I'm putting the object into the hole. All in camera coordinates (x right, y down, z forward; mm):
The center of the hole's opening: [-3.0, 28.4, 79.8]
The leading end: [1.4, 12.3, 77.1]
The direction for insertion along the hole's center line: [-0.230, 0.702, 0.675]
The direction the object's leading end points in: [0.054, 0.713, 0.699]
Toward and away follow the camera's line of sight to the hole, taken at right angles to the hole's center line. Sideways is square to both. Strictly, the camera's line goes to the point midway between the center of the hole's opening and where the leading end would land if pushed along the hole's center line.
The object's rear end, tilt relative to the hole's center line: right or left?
left
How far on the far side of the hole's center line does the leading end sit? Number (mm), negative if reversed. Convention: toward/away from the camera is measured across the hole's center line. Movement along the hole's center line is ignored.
9
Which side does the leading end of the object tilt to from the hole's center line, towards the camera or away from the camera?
away
